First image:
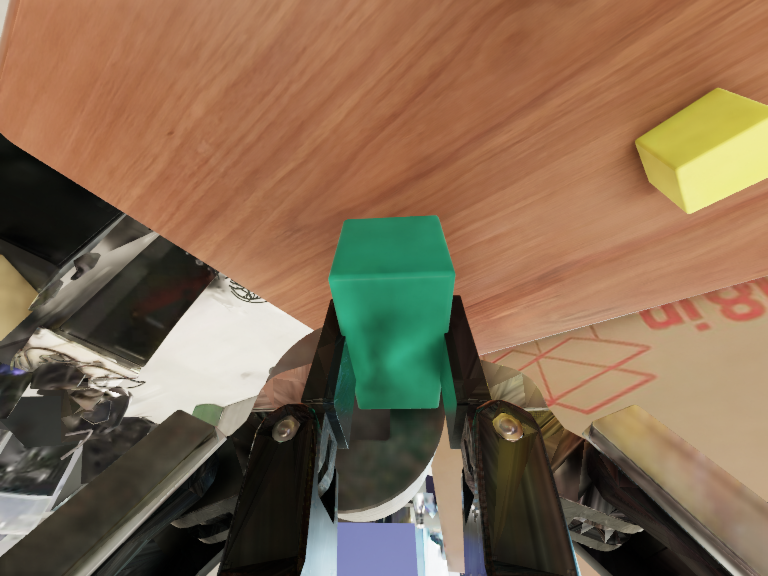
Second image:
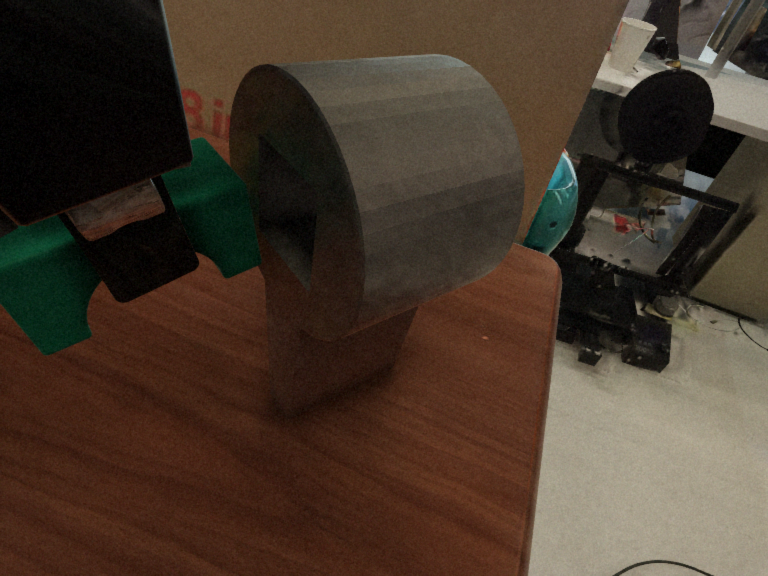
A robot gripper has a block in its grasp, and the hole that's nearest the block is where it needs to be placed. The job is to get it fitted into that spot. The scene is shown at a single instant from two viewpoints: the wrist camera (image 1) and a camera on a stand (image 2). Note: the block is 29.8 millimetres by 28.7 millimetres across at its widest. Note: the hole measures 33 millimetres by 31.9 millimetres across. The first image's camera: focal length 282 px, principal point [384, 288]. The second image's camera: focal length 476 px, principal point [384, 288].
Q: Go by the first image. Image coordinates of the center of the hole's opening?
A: [350, 394]
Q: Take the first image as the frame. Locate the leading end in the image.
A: [397, 373]
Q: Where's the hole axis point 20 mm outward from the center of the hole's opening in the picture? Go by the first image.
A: [342, 372]
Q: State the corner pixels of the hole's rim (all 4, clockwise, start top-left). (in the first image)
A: [319, 357], [391, 357], [389, 440], [303, 438]
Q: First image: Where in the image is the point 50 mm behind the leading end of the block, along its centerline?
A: [392, 272]
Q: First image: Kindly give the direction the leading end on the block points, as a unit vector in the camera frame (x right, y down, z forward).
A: [0.06, 0.77, 0.64]
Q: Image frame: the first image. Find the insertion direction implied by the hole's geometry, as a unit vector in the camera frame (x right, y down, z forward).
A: [0.05, 0.67, 0.74]
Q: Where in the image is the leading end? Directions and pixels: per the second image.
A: [234, 201]
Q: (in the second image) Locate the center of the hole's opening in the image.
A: [284, 214]
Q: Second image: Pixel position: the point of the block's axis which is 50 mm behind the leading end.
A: [48, 267]
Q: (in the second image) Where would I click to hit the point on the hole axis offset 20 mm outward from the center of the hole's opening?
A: [213, 231]
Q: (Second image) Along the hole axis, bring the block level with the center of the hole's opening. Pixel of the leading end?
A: [254, 197]
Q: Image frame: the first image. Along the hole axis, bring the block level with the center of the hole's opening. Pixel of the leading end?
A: [397, 380]
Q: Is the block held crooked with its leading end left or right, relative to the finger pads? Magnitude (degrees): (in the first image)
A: 0°
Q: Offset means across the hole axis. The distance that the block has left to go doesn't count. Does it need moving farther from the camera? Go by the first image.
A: No.
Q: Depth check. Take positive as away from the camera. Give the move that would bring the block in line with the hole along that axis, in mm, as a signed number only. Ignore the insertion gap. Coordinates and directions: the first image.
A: -1.5
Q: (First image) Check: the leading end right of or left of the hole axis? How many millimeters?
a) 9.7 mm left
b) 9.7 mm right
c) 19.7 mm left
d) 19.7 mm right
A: d
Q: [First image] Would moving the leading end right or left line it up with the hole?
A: left
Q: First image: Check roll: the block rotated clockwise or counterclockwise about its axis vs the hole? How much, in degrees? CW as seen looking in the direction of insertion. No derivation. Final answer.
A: counterclockwise, 1°
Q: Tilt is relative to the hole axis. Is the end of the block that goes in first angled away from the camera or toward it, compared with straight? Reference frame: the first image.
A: toward
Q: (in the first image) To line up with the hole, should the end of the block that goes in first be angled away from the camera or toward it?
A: away
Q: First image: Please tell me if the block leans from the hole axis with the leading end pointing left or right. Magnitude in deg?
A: left, 1°
